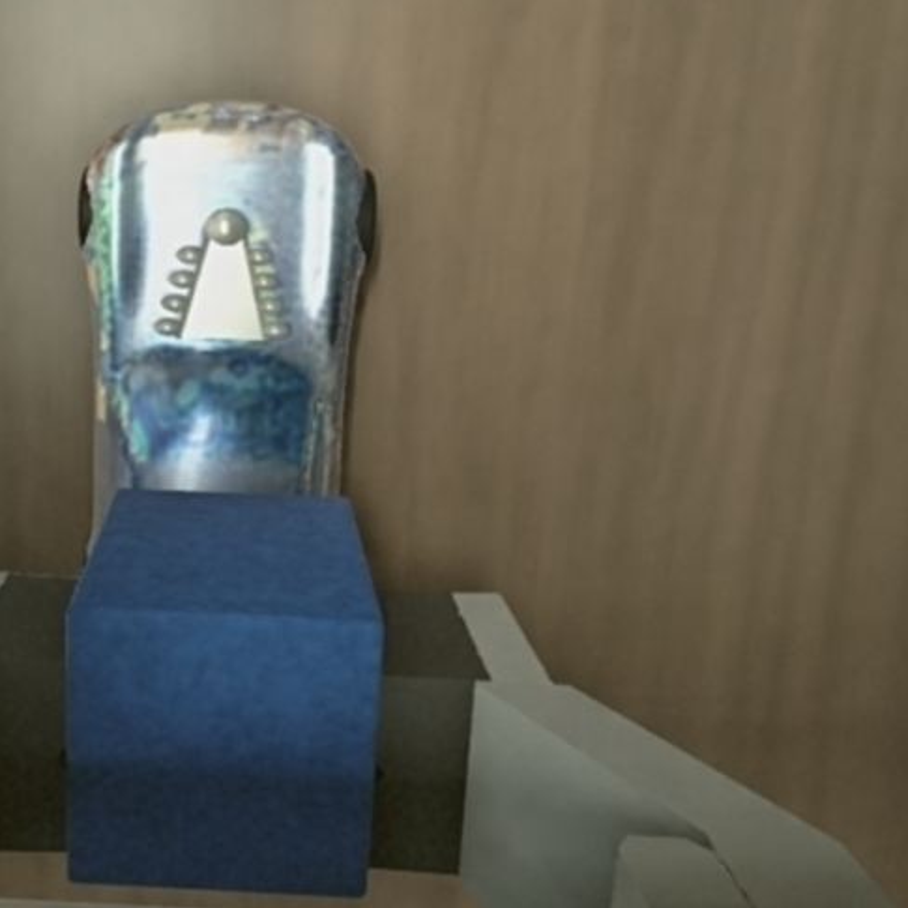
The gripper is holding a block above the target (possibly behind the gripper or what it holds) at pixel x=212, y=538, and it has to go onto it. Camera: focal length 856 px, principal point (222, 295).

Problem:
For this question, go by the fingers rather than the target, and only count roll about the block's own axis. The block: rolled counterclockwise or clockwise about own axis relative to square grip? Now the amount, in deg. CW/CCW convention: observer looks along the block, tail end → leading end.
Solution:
0°
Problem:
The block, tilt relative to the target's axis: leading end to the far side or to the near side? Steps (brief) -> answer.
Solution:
If it were straight, the block would be seen about 31° from end-on
It's seen about 29° from end-on
Its tail end leans 31 - 29 = 2° to the near side, so its leading end points to the far side
Answer: far side
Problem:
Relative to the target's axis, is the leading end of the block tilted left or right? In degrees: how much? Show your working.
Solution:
Leading end at (228, 599)
20 mm back along its center line: (222, 720)
If it were straight, that would be at (220, 726)
The difference has a component of 1.1 px right
At about 11.67 px/mm, that's 1.1 / 11.67 = 0.1 mm
Its tail end leans asin(0.1 / 20) = 0° that way
Answer: 0°
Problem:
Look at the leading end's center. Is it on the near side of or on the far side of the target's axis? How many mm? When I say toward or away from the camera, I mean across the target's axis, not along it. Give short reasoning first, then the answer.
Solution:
Leading end at (228, 599), target at (212, 538)
Gap along the axis ≈ 1.8 mm
Pushed straight on, it lands at (228, 590)
Its miss has a component of 50.1 px to the far side
Scale that way ≈ 8.32 px/mm
Offset = 50.1 / 8.32 = 6.0 mm
Answer: 6.0 mm to the far side
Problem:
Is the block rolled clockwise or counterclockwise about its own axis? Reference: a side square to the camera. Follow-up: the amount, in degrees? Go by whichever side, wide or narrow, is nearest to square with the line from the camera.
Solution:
1° counterclockwise
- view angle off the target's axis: 28°
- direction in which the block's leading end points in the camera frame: [0.03, -0.17, 0.98]
